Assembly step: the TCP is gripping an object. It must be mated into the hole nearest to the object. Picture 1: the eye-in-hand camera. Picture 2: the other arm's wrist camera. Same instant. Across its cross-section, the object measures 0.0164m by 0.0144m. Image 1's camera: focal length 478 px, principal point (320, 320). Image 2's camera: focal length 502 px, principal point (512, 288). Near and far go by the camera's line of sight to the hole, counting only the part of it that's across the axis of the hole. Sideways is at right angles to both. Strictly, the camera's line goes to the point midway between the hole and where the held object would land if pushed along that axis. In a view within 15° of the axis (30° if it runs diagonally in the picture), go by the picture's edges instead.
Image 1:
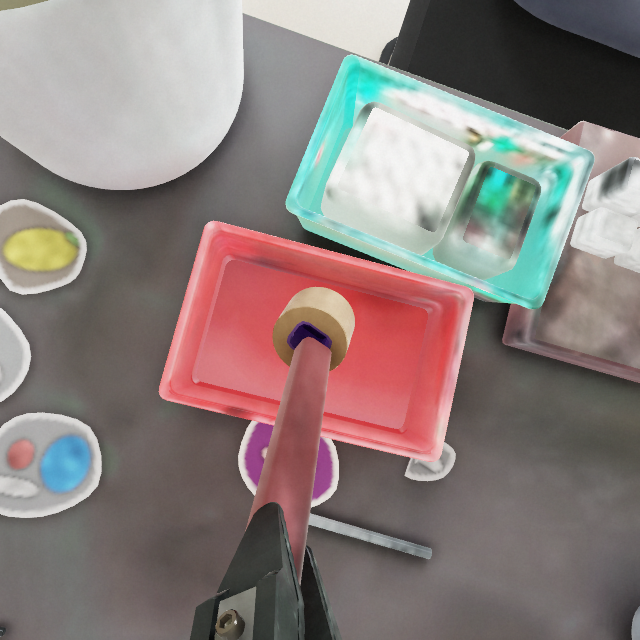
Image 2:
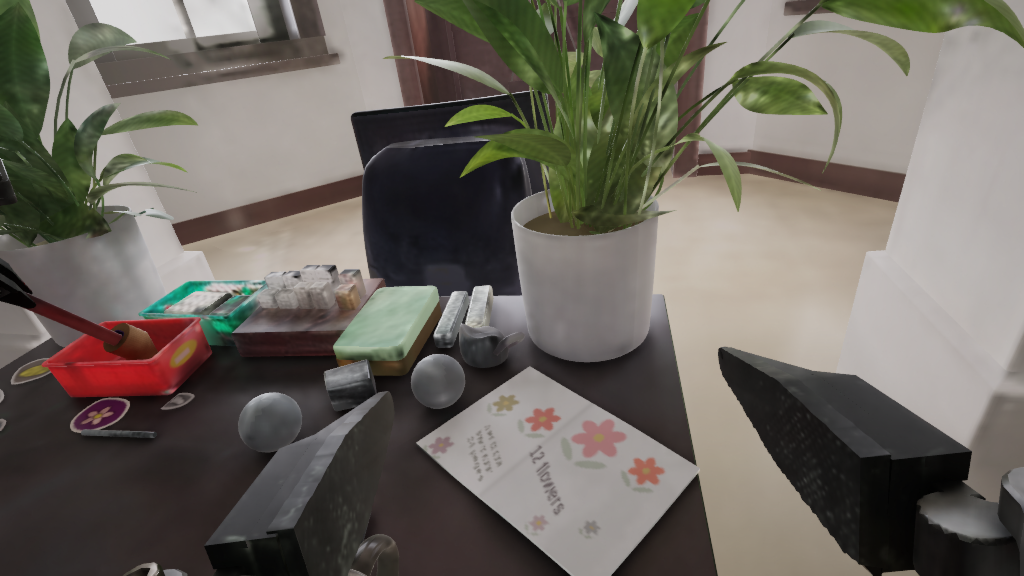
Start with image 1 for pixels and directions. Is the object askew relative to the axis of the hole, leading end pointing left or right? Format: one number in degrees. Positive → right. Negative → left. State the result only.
-6.6

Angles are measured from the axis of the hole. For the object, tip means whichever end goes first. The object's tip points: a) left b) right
a

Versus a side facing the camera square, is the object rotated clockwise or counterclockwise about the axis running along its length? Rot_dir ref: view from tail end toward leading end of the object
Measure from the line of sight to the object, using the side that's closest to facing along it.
clockwise

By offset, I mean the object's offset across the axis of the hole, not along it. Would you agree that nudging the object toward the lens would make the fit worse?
No

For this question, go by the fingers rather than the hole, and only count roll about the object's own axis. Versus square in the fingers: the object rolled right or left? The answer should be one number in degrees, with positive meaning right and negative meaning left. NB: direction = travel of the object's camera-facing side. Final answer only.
-28.2
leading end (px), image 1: (312, 353)
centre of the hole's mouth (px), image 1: (309, 342)
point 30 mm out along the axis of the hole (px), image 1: (294, 373)
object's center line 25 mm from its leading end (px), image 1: (306, 382)
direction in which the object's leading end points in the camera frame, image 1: [0.09, -0.45, 0.89]
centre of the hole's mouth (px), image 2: (116, 337)
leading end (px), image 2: (114, 339)
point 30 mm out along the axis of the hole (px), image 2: (91, 327)
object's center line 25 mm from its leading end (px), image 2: (96, 331)
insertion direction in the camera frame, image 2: [0.28, 0.45, 0.85]
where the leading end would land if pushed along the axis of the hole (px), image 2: (117, 339)
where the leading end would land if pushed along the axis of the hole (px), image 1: (313, 350)

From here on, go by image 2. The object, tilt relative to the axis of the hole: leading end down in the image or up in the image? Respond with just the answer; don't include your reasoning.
down
